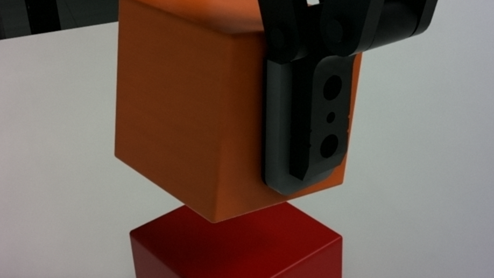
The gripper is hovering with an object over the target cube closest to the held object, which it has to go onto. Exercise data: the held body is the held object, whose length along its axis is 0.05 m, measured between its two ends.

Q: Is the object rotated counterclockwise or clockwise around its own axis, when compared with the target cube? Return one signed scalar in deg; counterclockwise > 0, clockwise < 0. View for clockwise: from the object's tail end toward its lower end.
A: 0.5
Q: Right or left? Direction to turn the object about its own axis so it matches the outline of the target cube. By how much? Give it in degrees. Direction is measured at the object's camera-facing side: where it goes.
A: left, 0.5°
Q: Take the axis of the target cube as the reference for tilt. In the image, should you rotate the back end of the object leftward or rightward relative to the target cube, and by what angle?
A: Leftward, 8.3°
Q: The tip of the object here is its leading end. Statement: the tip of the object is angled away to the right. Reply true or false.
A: false
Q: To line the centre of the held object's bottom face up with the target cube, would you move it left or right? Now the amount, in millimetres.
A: right, 0.8 mm
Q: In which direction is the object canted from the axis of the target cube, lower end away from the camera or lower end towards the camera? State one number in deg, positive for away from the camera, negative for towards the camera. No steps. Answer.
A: -8.0
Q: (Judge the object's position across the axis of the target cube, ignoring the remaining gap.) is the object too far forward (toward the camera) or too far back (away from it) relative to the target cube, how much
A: too far forward, 3.9 mm
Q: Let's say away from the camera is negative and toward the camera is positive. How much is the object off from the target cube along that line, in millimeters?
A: +3.9 mm
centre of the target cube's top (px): [234, 232]
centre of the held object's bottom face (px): [227, 171]
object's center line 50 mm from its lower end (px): [242, 7]
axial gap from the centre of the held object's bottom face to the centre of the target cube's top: 25.8 mm
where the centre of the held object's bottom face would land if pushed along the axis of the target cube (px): [232, 240]
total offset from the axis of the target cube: 4.0 mm
